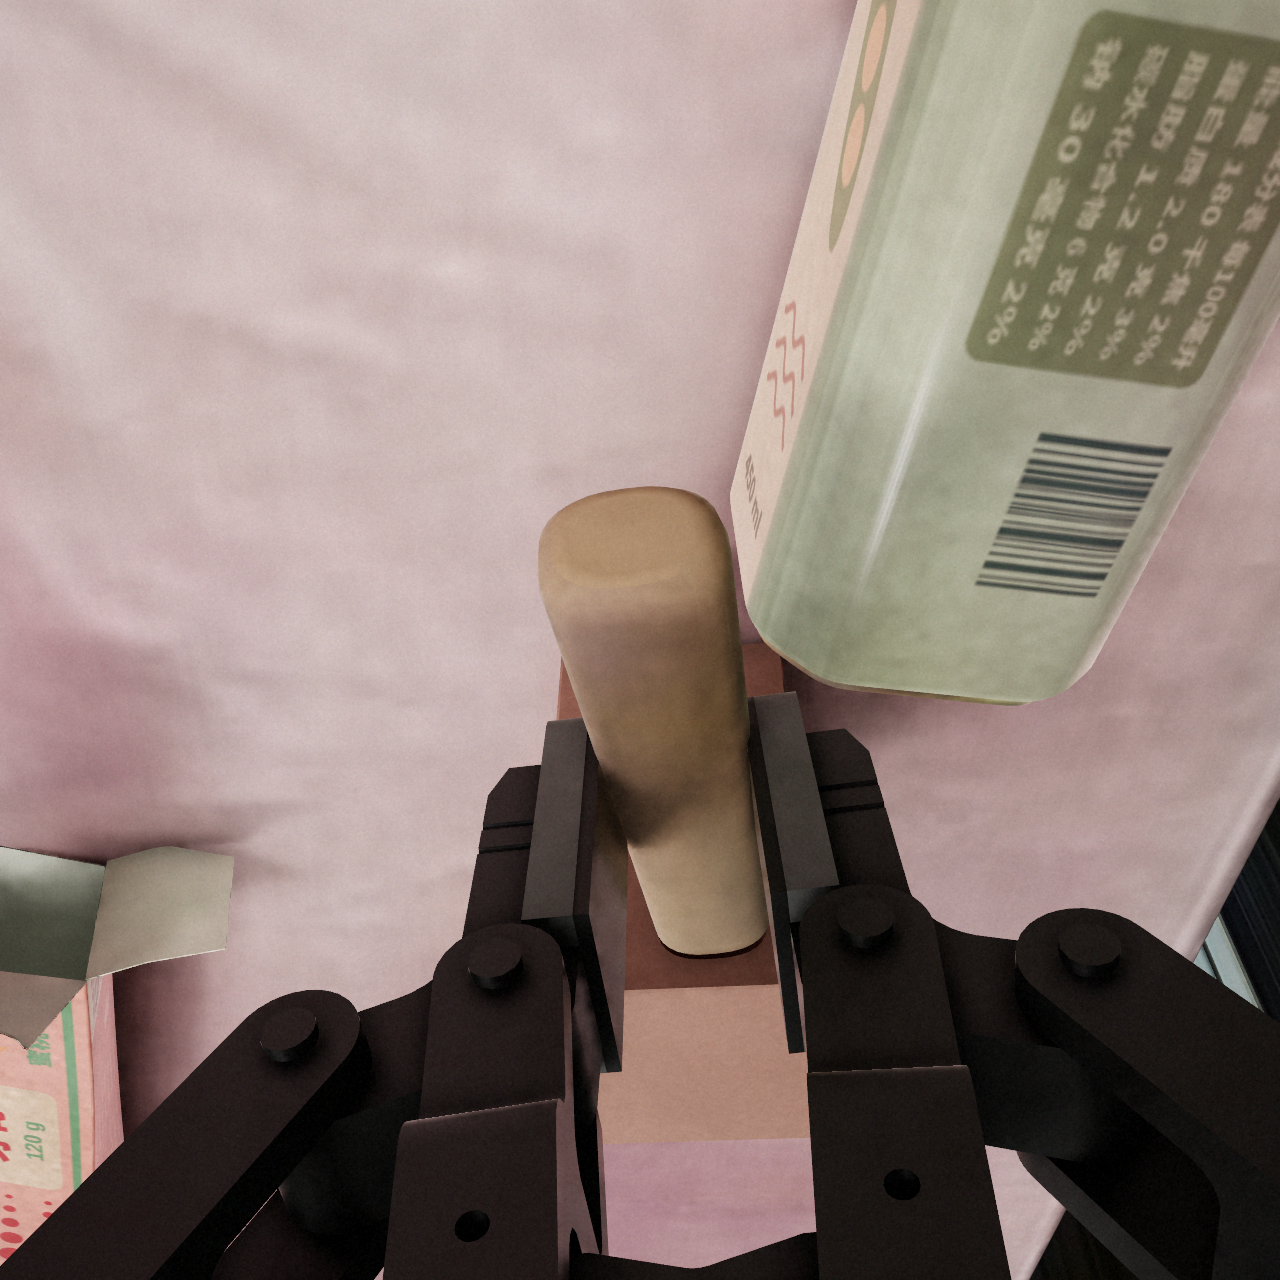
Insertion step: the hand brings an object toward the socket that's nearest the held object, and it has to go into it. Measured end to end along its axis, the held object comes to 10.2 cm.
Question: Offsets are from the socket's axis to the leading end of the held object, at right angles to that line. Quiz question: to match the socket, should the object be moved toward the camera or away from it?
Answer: Away from it
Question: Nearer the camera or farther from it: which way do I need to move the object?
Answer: Farther from it.
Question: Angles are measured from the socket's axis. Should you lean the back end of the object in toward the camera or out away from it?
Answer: away
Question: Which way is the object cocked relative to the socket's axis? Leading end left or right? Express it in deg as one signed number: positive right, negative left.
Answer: 3
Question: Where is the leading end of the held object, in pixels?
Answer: [712, 914]
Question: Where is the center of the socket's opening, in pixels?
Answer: [711, 922]
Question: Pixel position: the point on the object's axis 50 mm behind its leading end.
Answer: [682, 779]
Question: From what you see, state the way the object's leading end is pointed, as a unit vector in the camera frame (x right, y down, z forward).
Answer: [0.12, 0.51, 0.85]
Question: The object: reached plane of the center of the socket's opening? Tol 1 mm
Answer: No
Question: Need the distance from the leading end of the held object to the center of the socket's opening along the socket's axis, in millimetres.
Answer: 16.9 mm
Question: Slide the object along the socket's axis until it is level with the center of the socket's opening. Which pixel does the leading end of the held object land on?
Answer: [716, 976]
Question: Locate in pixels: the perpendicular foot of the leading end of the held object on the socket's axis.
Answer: [707, 859]
